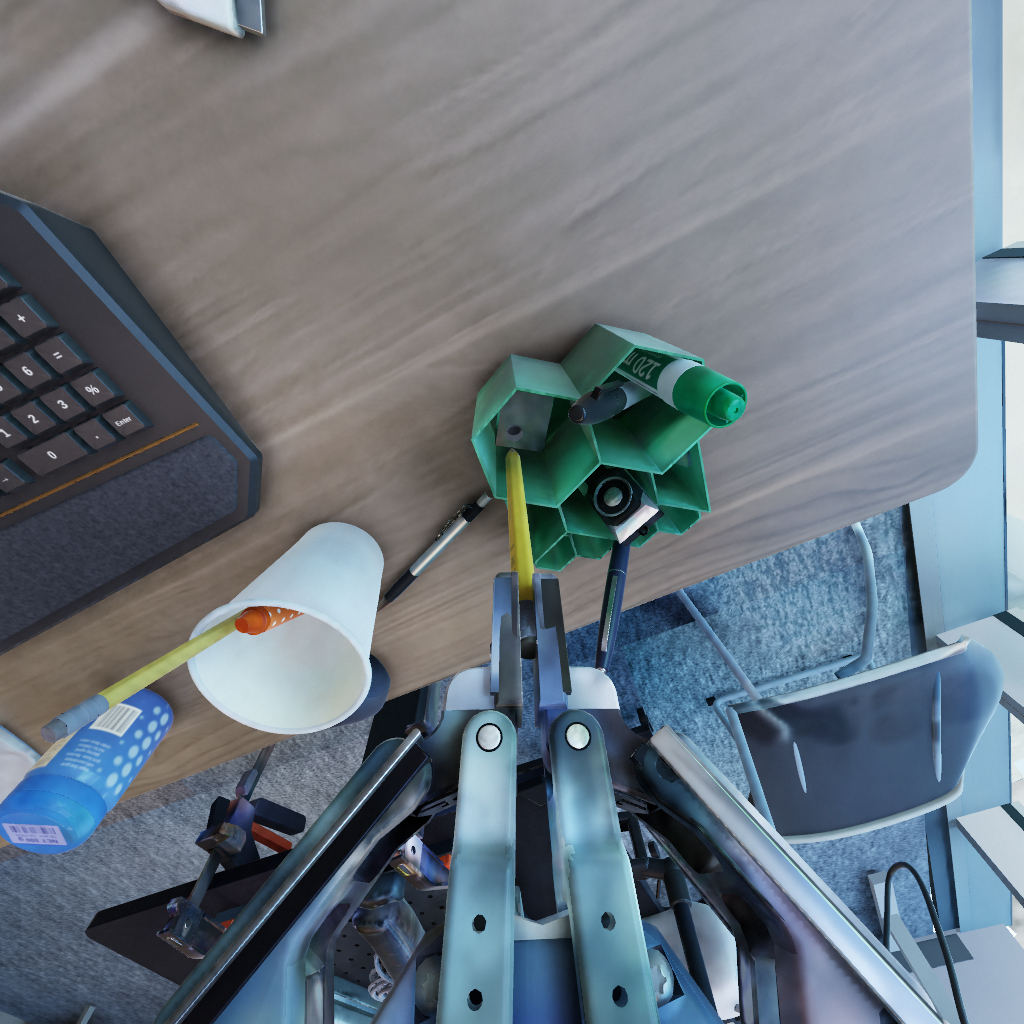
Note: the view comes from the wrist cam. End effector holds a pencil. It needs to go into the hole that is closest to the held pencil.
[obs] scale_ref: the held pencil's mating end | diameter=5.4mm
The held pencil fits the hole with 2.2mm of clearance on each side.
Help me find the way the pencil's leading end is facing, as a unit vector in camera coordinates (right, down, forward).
[-0.03, -0.46, 0.89]
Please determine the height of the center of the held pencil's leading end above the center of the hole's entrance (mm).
13 mm
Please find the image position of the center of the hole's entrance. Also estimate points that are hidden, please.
[514, 433]
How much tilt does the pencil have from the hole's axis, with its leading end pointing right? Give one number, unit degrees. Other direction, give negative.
0
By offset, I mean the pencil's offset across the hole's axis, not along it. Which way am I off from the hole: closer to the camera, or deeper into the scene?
Deeper into the scene.
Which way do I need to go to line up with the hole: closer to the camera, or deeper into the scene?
Closer to the camera.
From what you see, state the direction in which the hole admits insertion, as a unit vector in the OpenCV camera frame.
[-0.03, -0.45, 0.89]
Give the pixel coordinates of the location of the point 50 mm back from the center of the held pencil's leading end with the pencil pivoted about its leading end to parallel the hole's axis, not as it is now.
[514, 484]
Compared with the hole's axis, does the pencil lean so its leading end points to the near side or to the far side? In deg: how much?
near side, 1°
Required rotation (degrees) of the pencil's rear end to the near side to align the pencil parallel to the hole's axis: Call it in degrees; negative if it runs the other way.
1
